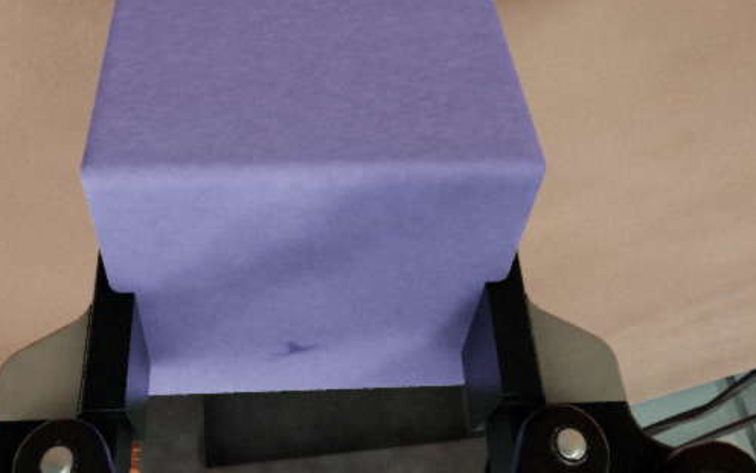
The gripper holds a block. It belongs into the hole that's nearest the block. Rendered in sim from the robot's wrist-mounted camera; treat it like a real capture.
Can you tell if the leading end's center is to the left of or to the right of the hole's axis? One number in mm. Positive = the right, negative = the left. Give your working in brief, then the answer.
Leading end at (300, 255), hole at (329, 313)
Gap along the axis ≈ 24.3 mm
Pushed straight in, it lands at (299, 298)
Its miss has a component of 31.7 px to the left
Scale that way ≈ 4.35 px/mm
Offset = 31.7 / 4.35 = 7.3 mm
Answer: -7.3

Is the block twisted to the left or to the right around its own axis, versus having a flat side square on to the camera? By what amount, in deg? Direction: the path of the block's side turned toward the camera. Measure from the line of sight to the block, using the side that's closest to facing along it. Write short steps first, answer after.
Across its leading end, its midline runs from (153, 258) to (444, 252)
Square to the camera, that would run from (154, 250) to (445, 260)
So it's rolled about 4° to the right
Answer: 4° right

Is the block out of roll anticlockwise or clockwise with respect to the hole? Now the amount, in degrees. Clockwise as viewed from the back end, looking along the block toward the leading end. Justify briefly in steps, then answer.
Across its leading end, its midline runs from (153, 258) to (444, 252)
Matched to the hole, that would run from (152, 266) to (442, 245)
So it's rolled about 4° clockwise
Answer: 4° clockwise

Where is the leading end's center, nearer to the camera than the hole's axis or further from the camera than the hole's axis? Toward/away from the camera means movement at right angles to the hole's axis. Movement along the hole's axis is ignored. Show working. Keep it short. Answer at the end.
Leading end at (300, 255), hole at (329, 313)
Gap along the axis ≈ 24.3 mm
Pushed straight in, it lands at (299, 298)
Its miss has a component of 11.9 px further from the camera
Scale that way ≈ 4.2 px/mm
Offset = 11.9 / 4.2 = 2.8 mm
Answer: further

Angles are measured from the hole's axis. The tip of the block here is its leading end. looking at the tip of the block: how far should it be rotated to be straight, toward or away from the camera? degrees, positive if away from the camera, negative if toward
+10°

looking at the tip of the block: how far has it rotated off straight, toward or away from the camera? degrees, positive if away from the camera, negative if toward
-10°
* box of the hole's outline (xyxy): [192, 186, 489, 469]
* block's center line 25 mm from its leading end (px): (303, 178)
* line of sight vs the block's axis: 34°
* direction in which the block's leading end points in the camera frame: [-0.04, 0.70, 0.71]
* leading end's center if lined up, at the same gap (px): (335, 271)
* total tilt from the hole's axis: 10°
